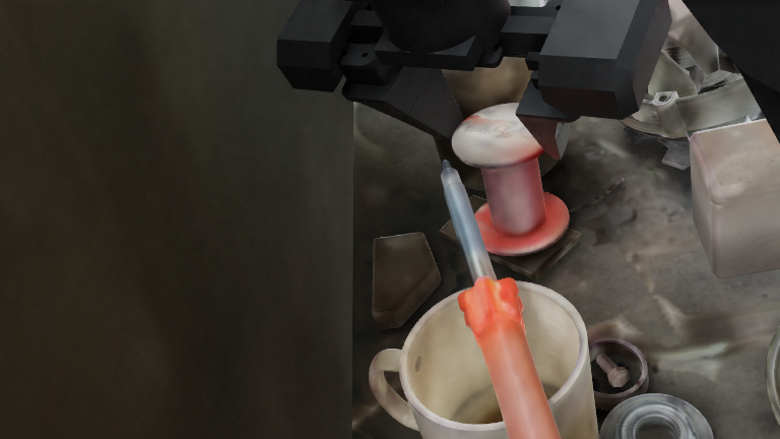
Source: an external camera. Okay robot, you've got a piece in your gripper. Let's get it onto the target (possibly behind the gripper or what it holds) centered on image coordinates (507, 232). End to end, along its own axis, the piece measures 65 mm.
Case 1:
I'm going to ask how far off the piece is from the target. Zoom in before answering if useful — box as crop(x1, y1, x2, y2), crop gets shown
crop(320, 50, 630, 360)
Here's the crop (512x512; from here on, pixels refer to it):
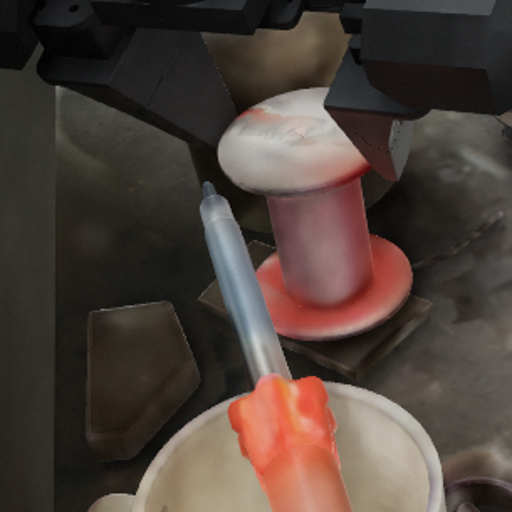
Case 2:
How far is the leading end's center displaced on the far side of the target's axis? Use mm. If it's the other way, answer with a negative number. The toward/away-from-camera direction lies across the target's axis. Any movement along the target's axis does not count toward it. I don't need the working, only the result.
-1
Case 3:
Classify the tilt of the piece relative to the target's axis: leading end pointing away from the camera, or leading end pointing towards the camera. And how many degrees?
4.4° towards
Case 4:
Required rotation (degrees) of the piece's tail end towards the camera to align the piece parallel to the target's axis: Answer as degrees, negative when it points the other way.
4.4
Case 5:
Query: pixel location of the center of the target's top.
(310, 301)
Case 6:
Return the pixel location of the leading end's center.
(330, 287)
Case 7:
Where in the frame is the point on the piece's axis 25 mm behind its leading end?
(319, 232)
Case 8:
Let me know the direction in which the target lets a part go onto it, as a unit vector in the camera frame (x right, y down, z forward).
[0.25, 0.69, 0.68]
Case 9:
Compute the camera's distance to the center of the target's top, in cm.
53.5 cm
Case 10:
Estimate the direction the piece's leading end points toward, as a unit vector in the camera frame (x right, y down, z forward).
[0.24, 0.74, 0.63]
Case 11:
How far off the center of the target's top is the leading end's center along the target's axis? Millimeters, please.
5 mm
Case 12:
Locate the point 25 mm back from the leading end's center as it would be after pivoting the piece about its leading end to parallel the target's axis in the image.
(319, 236)
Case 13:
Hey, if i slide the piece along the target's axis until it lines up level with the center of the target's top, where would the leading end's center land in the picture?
(332, 297)
